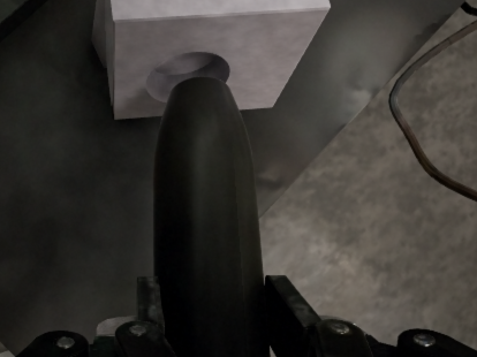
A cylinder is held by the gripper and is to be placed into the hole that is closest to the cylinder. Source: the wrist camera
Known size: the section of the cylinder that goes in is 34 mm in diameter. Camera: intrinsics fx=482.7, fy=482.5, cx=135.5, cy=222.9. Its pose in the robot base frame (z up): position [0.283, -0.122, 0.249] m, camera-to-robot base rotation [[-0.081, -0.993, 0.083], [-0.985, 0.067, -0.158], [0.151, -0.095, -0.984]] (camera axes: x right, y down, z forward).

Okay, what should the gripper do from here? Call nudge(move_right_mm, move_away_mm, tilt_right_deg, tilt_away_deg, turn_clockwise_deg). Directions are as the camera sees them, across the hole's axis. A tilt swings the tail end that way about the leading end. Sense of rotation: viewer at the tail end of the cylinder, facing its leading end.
nudge(-3.9, 7.2, 6, 2, 0)

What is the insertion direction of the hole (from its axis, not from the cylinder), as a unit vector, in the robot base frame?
[0.97, 0.00, -0.23]

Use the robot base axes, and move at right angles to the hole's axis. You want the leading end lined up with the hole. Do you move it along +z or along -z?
-z

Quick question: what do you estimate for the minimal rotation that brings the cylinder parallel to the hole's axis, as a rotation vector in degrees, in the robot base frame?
[2, 0, 7]

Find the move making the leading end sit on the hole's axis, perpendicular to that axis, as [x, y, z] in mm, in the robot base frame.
[-1.8, 1.3, -7.9]
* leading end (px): (199, 92)
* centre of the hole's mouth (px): (187, 79)
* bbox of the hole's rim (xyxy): [146, 51, 229, 103]
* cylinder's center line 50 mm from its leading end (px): (204, 206)
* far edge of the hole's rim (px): (191, 102)
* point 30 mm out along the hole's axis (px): (198, 141)
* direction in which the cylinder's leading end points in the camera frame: [0.00, -0.95, 0.31]
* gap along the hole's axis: 0.0119 m
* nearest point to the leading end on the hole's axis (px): (191, 103)
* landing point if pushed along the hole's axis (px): (195, 68)
